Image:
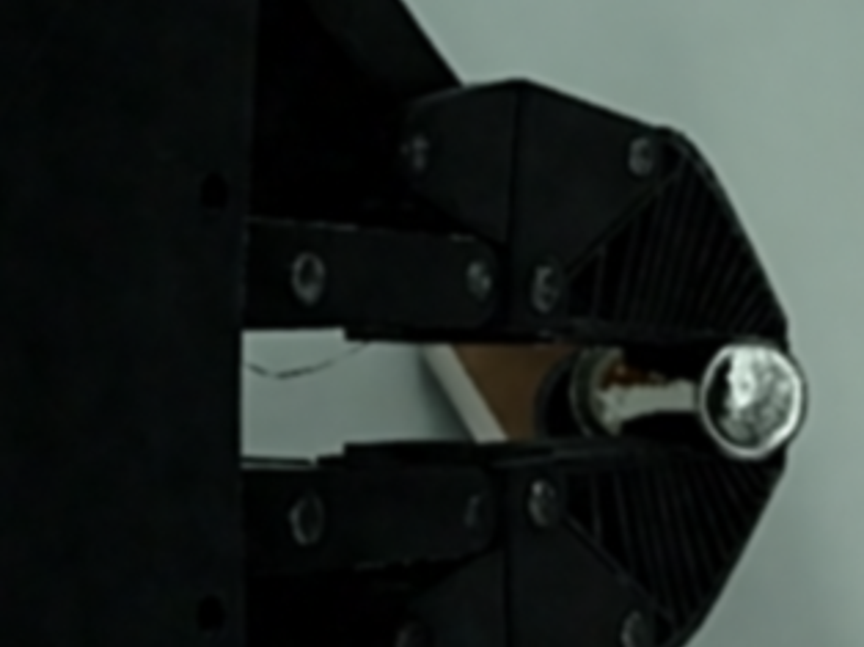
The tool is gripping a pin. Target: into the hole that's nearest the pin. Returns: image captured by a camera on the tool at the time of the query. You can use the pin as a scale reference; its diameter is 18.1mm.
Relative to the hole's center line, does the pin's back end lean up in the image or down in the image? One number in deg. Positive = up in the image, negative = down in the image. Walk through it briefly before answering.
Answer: Leading end at [626, 391]
50 mm back along its center line: [718, 396]
If it were straight, that would be at [731, 388]
The difference has a component of 8.1 px down in the image
At about 8.45 px/mm, that's 8.1 / 8.45 = 1.0 mm
Its back end leans asin(1.0 / 50) = 1° that way, so its leading end points up in the image
Final answer: -1
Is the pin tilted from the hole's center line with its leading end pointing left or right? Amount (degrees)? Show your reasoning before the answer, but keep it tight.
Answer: Leading end at [626, 391]
50 mm back along its center line: [718, 396]
If it were straight, that would be at [731, 388]
The difference has a component of 13.1 px left
At about 7.8 px/mm, that's 13.1 / 7.8 = 1.7 mm
Its back end leans asin(1.7 / 50) = 2° that way, so its leading end points right
Final answer: right, 2°
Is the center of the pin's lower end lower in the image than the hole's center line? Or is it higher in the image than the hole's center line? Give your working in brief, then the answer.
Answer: Leading end at [626, 391], hole at [598, 415]
Gap along the axis ≈ 35.1 mm
Pushed straight in, it lands at [576, 392]
Its miss has a component of 23.3 px up in the image
Scale that way ≈ 5.81 px/mm
Offset = 23.3 / 5.81 = 4.0 mm
Final answer: higher
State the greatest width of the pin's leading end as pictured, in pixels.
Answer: 121 px
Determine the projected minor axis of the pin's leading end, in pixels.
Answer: 113 px
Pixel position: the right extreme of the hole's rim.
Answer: [650, 415]
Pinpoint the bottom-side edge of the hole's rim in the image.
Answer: [599, 472]
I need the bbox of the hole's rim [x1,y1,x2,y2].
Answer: [545, 359, 650, 471]
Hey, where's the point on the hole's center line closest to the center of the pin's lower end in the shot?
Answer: [651, 418]
